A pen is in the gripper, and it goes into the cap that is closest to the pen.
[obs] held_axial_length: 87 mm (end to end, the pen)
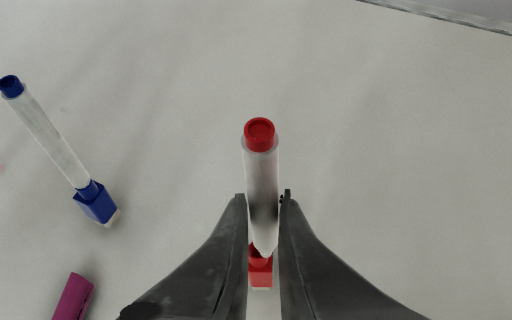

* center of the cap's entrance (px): (257, 249)
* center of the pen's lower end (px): (266, 255)
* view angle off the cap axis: 22 deg
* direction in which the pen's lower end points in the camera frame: [0.04, 0.53, 0.85]
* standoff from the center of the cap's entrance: 16.0 mm
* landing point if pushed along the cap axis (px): (267, 268)
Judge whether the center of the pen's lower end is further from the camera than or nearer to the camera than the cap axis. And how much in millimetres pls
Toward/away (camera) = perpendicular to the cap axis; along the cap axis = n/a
9.1 mm nearer
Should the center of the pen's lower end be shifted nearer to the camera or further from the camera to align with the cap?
further
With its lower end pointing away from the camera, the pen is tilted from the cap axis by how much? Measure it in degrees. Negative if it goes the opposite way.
+1
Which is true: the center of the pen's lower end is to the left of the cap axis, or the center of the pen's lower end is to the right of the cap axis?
right
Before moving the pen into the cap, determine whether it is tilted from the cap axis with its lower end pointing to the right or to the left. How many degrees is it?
0 deg
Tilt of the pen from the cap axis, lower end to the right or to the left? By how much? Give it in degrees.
0 deg
